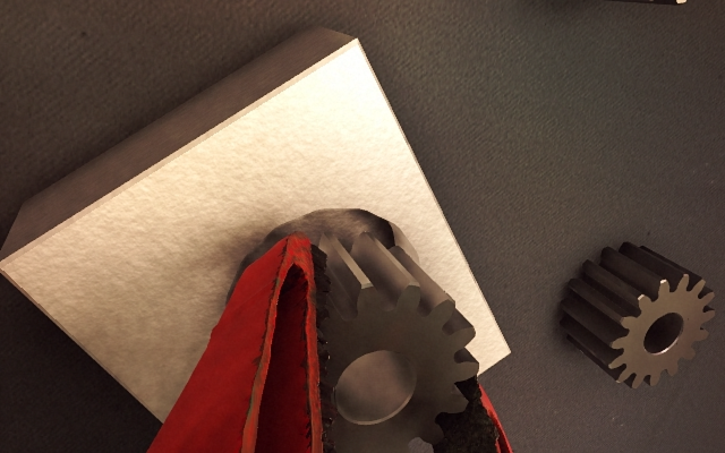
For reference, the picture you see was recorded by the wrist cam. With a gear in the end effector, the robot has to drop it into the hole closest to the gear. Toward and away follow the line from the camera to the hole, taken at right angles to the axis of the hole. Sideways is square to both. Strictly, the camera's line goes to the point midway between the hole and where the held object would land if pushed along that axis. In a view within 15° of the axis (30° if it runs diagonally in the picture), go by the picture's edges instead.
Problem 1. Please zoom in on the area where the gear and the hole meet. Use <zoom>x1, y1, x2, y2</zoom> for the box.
<zoom>190, 113, 530, 453</zoom>
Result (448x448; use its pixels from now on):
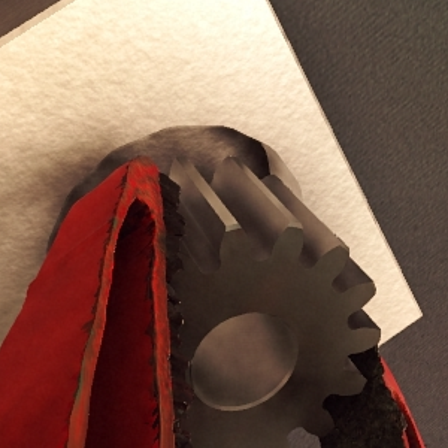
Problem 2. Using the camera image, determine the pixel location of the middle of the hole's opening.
x=183, y=250
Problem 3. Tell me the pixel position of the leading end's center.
x=193, y=272
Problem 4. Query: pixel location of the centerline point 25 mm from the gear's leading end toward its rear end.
x=244, y=361
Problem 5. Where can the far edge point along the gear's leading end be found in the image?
x=243, y=358
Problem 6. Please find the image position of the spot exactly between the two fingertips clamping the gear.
x=227, y=294
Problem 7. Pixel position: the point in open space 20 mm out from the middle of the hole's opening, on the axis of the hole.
x=223, y=319
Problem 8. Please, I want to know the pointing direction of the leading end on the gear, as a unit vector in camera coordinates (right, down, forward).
[-0.32, -0.34, 0.88]
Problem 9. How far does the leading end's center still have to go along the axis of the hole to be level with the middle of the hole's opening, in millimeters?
3 mm
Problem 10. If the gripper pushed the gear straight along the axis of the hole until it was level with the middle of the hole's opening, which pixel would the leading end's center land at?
x=188, y=264
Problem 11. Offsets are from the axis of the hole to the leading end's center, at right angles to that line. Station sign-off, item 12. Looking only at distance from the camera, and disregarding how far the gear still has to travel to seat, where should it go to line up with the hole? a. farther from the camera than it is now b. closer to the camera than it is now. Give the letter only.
b
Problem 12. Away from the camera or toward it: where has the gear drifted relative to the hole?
Away from it
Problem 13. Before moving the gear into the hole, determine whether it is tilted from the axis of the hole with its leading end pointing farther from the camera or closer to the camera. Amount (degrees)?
farther, 3°
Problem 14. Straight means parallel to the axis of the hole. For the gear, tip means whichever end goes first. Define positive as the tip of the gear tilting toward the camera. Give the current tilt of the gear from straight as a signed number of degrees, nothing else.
-3
